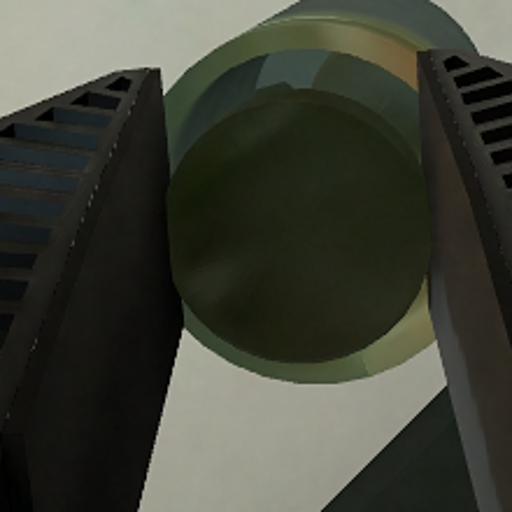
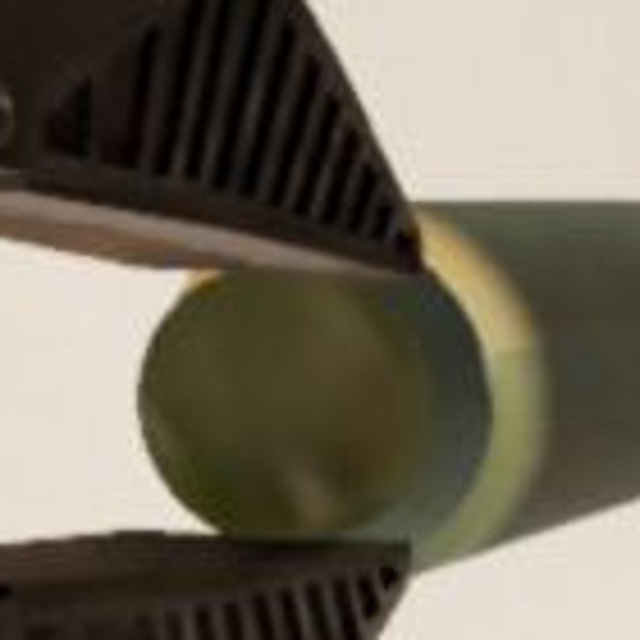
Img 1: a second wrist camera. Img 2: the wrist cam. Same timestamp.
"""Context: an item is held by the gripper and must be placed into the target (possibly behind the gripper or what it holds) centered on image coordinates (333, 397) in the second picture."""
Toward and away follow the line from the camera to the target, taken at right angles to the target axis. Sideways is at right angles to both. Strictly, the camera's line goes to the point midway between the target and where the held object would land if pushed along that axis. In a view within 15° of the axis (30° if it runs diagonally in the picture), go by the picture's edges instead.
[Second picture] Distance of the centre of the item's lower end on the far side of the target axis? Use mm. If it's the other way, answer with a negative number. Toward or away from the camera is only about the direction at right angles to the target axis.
0.2
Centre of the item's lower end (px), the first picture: (303, 215)
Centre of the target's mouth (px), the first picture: (309, 207)
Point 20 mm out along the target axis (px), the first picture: (279, 259)
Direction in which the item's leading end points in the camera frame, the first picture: [0.10, -0.15, 0.98]
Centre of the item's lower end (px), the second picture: (305, 401)
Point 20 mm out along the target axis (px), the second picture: (206, 418)
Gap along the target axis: 4.4 mm
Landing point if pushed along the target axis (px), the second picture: (331, 397)
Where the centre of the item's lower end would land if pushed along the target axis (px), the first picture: (309, 204)
